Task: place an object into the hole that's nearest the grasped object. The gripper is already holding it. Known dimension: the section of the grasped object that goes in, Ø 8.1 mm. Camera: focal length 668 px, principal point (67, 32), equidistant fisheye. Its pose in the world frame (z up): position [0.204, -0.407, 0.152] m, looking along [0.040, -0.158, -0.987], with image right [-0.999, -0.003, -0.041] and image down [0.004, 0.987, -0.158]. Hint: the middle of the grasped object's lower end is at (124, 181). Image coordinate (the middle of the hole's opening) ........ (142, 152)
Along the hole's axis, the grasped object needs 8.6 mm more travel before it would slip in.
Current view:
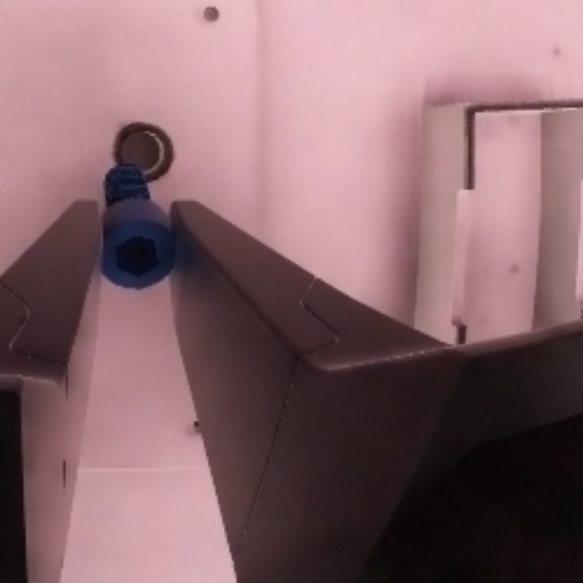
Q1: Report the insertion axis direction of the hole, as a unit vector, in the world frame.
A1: [0.00, 0.00, -1.00]
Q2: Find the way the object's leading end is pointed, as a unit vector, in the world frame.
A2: [0.03, -0.36, -0.93]
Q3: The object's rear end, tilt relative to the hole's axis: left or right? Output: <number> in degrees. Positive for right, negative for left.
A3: 1.7
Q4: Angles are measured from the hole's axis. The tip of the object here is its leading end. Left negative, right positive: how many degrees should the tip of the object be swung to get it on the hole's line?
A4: 1.7°
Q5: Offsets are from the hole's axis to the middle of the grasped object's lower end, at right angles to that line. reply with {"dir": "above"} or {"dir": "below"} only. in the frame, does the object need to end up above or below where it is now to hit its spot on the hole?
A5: {"dir": "above"}
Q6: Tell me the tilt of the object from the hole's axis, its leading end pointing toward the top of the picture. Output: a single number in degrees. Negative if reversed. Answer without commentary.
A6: 20.9
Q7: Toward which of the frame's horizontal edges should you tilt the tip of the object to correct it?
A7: Toward the bottom edge
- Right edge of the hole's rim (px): (164, 152)
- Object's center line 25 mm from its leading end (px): (135, 246)
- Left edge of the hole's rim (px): (120, 152)
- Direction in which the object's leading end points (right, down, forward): [0.01, -0.20, 0.98]
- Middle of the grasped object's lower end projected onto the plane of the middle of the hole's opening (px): (122, 178)
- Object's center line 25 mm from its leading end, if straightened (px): (131, 191)
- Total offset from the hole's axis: 6.7 mm
